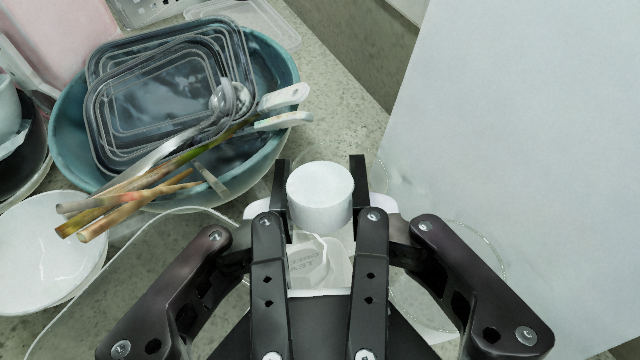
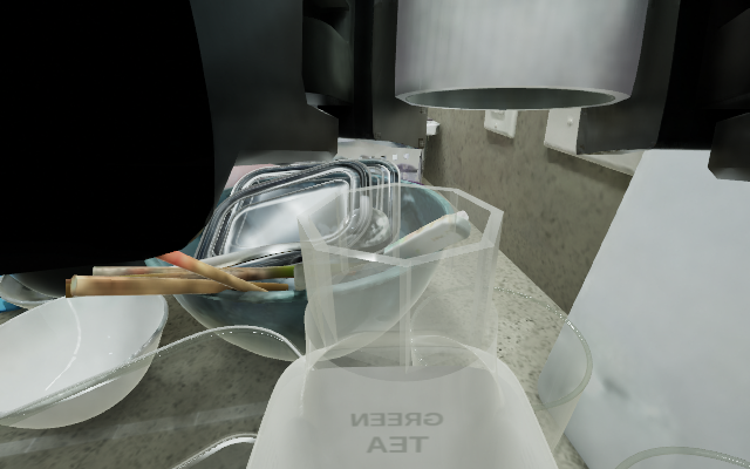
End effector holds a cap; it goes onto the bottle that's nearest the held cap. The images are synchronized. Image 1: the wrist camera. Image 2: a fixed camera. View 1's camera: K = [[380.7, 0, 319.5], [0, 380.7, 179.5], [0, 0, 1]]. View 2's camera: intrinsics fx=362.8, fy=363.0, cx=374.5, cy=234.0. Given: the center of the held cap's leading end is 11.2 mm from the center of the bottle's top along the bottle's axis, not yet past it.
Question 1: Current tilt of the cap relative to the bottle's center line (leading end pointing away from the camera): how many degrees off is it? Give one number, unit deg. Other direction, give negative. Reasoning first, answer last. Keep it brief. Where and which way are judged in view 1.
If it were straight, the cap would be seen about 30° from end-on
It's seen about 42° from end-on
Its tail end leans 42 - 30 = 12° away from the camera, so its leading end points towards the camera
Answer: -12
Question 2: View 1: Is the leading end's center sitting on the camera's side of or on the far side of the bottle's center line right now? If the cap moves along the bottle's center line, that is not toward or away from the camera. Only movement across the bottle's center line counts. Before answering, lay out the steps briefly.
View 1: leading end at (321, 208), bottle at (301, 252)
View 2: leading end at (501, 101), bottle at (399, 213)
Let g be the gap along the axis, d the offset away from view 1's camera, and s the offset to the right in view 1
s ≈ 12.5 mm
In view 1 it looks 17.7 mm out along the axis: 0.41 g + 0.91 d - 0.08 s = 17.7
In view 2 it looks 15.7 mm out along the axis: 0.92 g + 0.38 d - 0.05 s = 15.7
Solving: g = 11.4 mm, d = 15.4 mm
Answer: Far side
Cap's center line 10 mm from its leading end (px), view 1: (320, 193)
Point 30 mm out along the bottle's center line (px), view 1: (294, 222)
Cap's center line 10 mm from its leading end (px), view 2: (510, 21)
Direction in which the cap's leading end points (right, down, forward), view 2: [-0.03, 0.97, 0.25]
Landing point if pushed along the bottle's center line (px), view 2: (492, 178)
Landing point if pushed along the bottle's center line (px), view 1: (322, 219)
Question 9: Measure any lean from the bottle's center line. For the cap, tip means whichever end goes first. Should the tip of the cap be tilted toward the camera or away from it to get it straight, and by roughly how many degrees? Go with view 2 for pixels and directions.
Away from the camera, 12°
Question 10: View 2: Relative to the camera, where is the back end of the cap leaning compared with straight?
Away from the camera
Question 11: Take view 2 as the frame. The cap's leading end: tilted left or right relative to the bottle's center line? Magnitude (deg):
1° left
